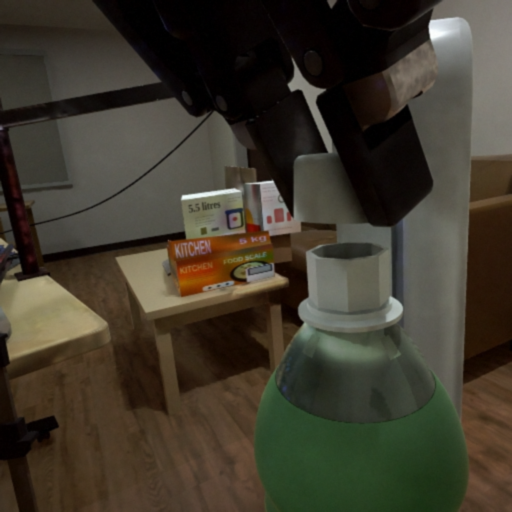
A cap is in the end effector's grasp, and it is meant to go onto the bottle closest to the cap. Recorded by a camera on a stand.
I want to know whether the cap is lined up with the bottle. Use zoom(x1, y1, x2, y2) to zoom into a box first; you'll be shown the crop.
zoom(260, 120, 410, 270)
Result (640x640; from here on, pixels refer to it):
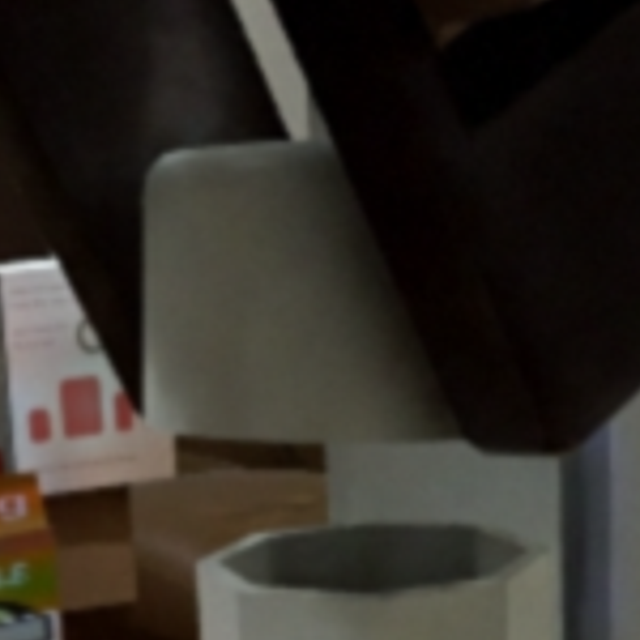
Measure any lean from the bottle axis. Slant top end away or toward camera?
toward
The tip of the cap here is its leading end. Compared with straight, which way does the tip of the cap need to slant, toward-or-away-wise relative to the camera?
Away from the camera
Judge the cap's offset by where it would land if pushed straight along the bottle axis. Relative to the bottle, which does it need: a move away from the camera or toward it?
toward
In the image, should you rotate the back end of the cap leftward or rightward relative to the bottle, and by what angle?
Leftward, 3.0°
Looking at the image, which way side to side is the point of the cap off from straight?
Left
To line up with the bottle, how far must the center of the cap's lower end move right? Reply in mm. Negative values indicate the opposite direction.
0.9
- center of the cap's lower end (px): [351, 421]
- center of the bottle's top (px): [369, 553]
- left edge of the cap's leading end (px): [145, 421]
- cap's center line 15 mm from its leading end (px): [356, 209]
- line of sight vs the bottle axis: 76.2°
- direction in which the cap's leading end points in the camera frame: [0.02, 0.98, 0.19]
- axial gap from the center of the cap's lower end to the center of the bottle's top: 9.1 mm
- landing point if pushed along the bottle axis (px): [356, 542]
